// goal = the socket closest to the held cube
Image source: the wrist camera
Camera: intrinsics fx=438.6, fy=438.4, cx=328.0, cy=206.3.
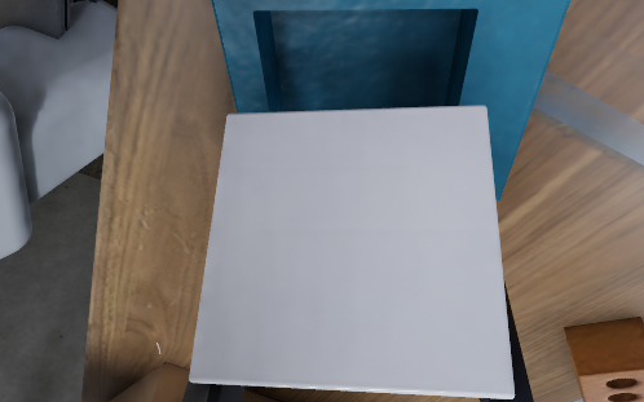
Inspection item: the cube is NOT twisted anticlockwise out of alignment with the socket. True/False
False

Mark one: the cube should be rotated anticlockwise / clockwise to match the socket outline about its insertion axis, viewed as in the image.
clockwise

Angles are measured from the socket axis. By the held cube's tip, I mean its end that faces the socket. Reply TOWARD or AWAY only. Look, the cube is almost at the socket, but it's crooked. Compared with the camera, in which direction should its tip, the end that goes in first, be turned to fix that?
AWAY
